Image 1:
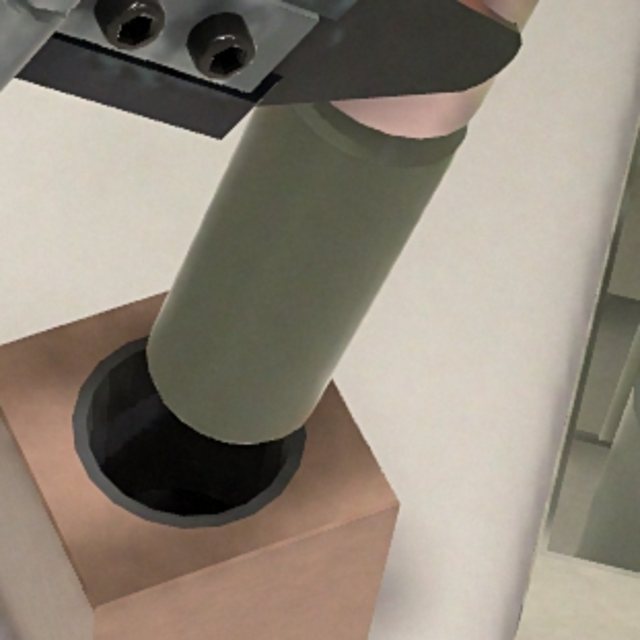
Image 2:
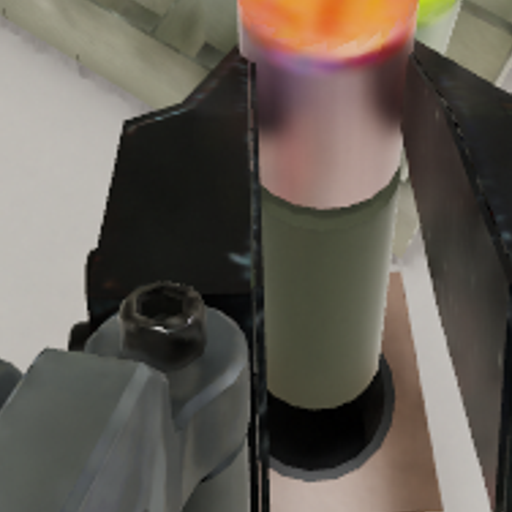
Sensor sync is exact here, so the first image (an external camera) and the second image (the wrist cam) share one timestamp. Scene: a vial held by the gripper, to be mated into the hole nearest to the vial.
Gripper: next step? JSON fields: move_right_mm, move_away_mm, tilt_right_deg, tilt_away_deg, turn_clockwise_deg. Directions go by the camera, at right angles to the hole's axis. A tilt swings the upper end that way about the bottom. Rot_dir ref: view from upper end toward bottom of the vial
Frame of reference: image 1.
{"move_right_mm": -3.6, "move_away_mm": -1.4, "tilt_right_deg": -13, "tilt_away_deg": -8, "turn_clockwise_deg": 0}
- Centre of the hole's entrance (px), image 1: (189, 427)
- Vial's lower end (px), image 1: (227, 380)
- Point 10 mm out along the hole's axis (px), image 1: (194, 379)
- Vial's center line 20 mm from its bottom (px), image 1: (286, 265)
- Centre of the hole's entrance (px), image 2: (311, 392)
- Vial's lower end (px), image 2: (314, 354)
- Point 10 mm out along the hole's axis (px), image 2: (314, 377)
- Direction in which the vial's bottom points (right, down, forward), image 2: [0.03, 0.73, 0.69]
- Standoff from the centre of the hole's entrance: 8.3 mm
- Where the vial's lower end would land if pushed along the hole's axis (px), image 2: (311, 367)
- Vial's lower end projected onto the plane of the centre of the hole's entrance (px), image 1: (222, 420)
